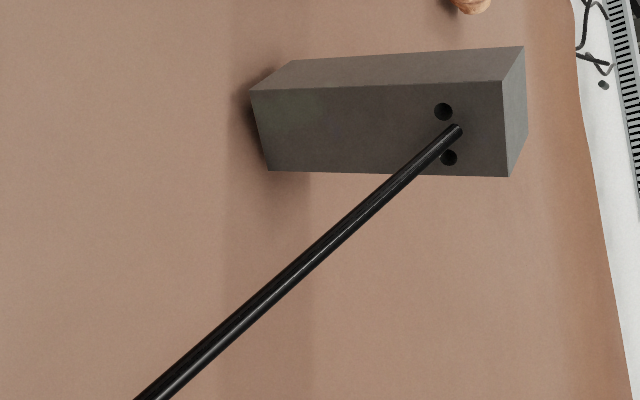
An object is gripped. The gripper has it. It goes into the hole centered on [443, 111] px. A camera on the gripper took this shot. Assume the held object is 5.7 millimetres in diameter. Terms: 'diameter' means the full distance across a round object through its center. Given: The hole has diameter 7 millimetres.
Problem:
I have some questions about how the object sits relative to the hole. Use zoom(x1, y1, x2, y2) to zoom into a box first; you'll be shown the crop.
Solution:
zoom(420, 80, 520, 180)
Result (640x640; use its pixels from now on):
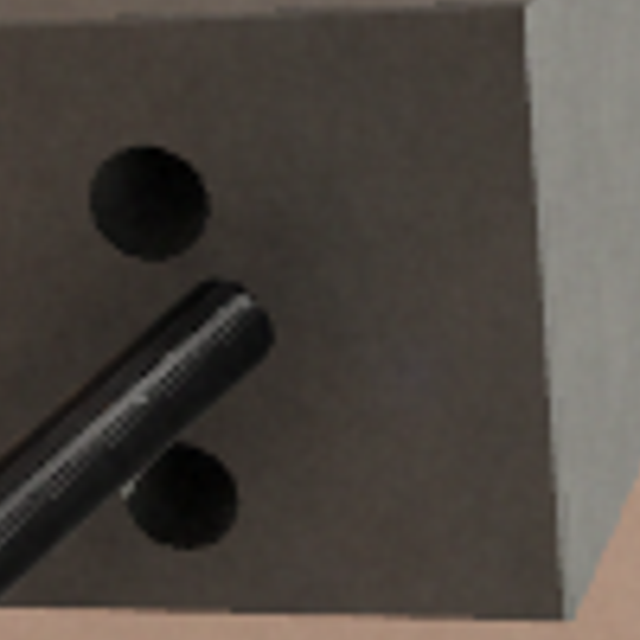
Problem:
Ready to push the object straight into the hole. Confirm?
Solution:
No. Tilt the object's tail end 14.5° right and 7.3° toward the top of the picture, pivoting on its leading end. Move the object 6.4 mm left and 4.2 mm toward the top of the picture. Then push it straight in.
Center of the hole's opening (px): [148, 203]
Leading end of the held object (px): [227, 324]
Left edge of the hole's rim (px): [88, 192]
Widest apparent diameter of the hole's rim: 123 px
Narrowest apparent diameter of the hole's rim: 111 px
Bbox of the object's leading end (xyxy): [182, 277, 273, 370]
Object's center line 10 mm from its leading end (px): [134, 406]
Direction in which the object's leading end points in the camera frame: [0.63, -0.51, 0.58]
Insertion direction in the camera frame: [0.42, -0.48, 0.77]
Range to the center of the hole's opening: 24.7 cm
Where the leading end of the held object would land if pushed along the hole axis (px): [250, 290]
